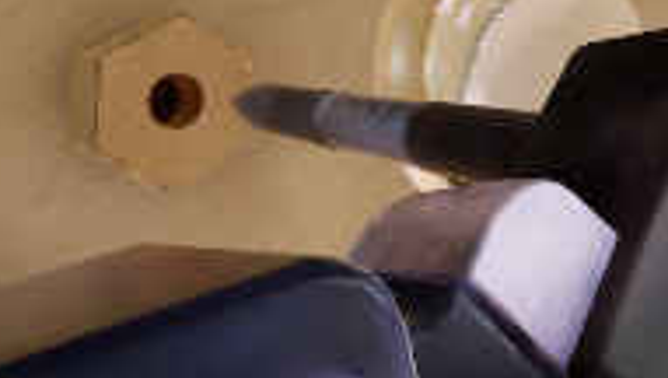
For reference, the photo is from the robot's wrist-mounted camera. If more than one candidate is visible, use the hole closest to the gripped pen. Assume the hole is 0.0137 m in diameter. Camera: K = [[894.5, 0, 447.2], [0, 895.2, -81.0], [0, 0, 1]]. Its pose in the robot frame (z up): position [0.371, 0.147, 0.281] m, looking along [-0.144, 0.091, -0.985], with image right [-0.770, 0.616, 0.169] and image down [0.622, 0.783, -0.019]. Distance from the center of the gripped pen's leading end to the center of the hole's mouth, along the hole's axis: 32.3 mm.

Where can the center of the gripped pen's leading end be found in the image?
[234, 101]
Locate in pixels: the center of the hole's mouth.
[176, 100]
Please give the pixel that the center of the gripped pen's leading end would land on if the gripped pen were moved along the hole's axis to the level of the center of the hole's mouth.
[193, 99]
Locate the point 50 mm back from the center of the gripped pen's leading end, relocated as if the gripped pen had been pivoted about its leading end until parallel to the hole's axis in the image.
[326, 107]
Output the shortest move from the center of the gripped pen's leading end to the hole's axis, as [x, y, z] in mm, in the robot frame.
[2.9, -2.5, 1.5]
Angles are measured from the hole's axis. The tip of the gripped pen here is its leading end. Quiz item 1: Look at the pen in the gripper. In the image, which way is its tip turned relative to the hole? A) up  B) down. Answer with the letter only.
A
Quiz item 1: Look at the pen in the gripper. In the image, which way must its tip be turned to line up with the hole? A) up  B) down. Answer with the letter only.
B
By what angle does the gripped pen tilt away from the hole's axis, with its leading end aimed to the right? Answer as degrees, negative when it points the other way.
-2
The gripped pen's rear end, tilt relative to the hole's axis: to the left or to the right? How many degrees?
right, 2°
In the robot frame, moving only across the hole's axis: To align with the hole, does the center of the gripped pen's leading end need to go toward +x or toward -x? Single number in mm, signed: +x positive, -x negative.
3
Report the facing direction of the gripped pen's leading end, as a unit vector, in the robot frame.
[0.37, -0.17, -0.91]
